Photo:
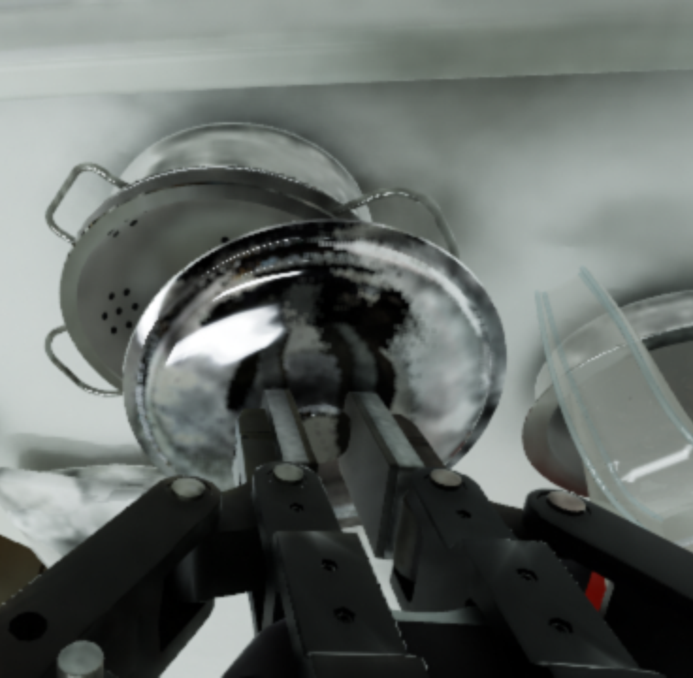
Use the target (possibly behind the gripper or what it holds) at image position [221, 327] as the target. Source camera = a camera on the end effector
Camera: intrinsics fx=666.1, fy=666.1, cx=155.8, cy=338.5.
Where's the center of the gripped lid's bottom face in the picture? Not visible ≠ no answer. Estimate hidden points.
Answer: (308, 391)
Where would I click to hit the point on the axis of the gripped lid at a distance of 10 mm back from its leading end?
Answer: (313, 416)
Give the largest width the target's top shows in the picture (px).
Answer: 343 px
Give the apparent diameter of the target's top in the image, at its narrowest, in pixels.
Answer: 242 px
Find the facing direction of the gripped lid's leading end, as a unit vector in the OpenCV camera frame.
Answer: [0.05, -0.55, 0.83]
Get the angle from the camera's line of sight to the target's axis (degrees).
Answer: 45 degrees
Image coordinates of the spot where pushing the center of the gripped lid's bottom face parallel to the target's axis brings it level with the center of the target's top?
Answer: (309, 320)
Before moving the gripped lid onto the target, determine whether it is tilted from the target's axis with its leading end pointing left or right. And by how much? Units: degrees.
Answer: left, 8 degrees
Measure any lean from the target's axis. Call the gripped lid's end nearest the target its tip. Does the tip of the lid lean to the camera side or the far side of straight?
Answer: It leans to the far side, by 13°.
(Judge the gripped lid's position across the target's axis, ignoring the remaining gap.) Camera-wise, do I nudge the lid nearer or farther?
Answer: farther
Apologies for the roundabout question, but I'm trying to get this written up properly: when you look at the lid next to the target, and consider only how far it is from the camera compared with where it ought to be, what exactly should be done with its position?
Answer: Move it farther from the camera
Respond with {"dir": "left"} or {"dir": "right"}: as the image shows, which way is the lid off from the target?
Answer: {"dir": "right"}
